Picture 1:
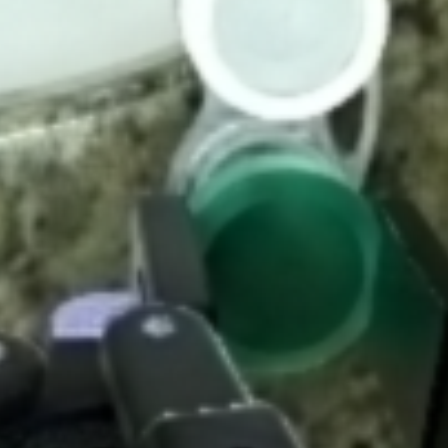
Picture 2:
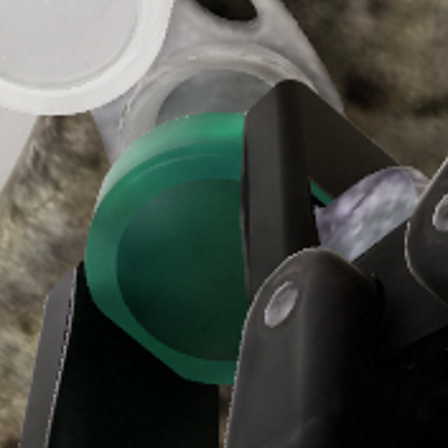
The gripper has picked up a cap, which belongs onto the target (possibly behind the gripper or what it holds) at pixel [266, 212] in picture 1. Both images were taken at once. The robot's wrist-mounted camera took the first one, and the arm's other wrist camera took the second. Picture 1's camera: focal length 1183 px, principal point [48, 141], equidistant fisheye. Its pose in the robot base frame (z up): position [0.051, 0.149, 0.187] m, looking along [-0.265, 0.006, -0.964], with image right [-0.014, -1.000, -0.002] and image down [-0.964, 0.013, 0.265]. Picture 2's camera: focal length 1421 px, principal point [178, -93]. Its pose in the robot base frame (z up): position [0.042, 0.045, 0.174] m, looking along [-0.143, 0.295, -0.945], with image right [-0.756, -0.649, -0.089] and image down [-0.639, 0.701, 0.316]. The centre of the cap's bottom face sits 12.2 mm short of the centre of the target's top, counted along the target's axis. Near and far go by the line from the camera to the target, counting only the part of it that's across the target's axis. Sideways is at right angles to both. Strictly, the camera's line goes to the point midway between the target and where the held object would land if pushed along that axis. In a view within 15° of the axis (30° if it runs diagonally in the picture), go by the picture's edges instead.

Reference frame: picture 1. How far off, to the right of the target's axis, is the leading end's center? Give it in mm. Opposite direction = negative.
-2.2
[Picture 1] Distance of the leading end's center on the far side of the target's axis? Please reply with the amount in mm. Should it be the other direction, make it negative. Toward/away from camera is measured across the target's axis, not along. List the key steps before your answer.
Picture 1: leading end at [272, 254], target at [266, 212]
Picture 2: leading end at [225, 228], target at [222, 159]
Let g be the gap along the axis, d the offset away from picture 1's camera, and s the offset to the right in picture 1
s ≈ -2.2 mm
In picture 1 it looks 5.8 mm out along the axis: 0.37 g + 0.93 d + 0.01 s = 5.8
In picture 2 it looks 7.9 mm out along the axis: 0.48 g + 0.11 d - 0.87 s = 7.9
Solving: g = 12.1 mm, d = 1.4 mm
Answer: 1.4
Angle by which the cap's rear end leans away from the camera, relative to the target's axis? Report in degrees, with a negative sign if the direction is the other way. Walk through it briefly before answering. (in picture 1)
If it were straight, the cap would be seen about 23° from end-on
It's seen about 23° from end-on
Its rear end leans 23 - 23 = 0°
Answer: 0
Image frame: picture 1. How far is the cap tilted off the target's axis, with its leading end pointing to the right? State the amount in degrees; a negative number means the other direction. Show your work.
Leading end at [272, 254]
10 mm back along its center line: [284, 279]
If it were straight, that would be at [284, 279]
The difference has a component of 0.3 px to the left
At about 7.21 px/mm, that's 0.3 / 7.21 = 0.0 mm
Its rear end leans asin(0.0 / 10) = 0° that way
Answer: 0
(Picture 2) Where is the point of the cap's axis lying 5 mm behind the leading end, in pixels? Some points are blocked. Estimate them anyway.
[222, 252]
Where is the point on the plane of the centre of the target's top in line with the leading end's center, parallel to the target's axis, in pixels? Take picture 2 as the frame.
[230, 177]
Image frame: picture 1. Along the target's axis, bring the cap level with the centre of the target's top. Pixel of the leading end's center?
[258, 226]
